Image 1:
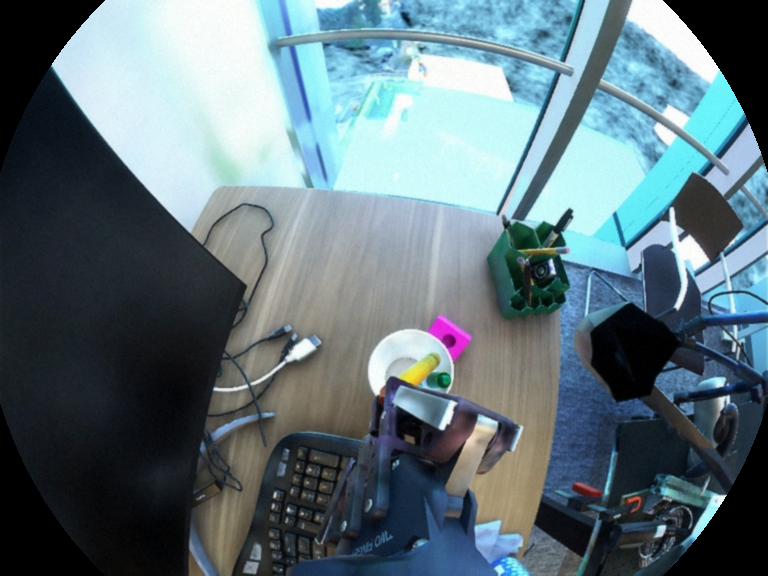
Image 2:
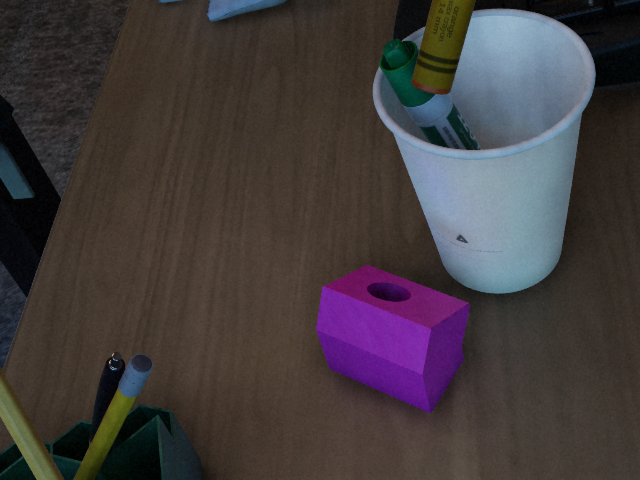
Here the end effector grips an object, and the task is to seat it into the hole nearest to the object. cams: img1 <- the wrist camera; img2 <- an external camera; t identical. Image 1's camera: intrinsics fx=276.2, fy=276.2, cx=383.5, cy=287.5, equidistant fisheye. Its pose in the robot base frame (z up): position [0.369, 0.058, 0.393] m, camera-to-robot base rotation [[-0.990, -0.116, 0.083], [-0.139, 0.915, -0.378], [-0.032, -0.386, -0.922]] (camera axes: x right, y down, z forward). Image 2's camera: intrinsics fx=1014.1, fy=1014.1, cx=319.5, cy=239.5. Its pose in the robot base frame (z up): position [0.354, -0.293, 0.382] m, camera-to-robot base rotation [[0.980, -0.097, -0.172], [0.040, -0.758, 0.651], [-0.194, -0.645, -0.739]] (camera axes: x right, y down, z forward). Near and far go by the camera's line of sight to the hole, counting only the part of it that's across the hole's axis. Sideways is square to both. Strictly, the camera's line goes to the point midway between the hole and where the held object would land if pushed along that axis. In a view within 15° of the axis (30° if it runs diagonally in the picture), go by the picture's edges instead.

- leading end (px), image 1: (433, 359)
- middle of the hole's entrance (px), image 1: (448, 341)
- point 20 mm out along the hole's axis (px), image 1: (446, 345)
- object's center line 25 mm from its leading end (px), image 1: (425, 366)
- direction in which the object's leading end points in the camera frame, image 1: [0.44, 0.00, 0.90]
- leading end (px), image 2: (430, 88)
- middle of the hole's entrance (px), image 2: (389, 291)
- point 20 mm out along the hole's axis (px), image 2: (396, 249)
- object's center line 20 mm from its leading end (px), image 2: (443, 39)
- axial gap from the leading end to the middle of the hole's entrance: 91.2 mm
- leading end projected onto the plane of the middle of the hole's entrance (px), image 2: (393, 296)
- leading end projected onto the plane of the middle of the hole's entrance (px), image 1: (447, 337)
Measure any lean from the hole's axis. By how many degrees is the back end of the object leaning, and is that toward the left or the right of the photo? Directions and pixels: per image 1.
6°, toward the left.
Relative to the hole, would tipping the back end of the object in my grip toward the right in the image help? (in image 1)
Yes
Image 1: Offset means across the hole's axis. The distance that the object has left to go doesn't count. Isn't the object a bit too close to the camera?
Yes
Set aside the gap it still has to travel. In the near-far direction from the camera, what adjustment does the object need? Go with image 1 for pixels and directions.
Move it farther from the camera.
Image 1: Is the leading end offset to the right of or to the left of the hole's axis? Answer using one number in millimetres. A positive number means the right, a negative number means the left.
-3.7
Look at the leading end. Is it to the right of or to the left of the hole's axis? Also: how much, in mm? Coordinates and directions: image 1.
3.7 mm left
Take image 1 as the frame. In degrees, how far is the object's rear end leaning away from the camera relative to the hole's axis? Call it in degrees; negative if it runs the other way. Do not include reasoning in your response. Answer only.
-1
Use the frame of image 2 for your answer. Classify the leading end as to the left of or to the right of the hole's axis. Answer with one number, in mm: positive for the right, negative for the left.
2.4
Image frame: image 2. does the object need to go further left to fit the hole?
yes
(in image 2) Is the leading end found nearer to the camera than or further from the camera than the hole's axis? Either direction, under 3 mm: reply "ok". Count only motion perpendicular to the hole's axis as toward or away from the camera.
nearer
